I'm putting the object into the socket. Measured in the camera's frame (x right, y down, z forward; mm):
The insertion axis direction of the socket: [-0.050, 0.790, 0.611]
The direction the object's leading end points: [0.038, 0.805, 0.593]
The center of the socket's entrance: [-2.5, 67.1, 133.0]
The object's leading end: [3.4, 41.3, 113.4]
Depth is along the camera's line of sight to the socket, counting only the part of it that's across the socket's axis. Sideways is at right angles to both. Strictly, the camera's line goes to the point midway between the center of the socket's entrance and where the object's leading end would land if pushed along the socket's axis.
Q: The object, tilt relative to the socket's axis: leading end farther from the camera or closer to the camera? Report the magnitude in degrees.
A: closer, 1°
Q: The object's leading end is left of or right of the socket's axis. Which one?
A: right
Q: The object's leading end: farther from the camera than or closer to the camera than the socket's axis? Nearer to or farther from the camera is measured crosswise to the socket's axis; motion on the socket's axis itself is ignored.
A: farther
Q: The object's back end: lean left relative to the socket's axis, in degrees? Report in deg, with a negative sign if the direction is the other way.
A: +5
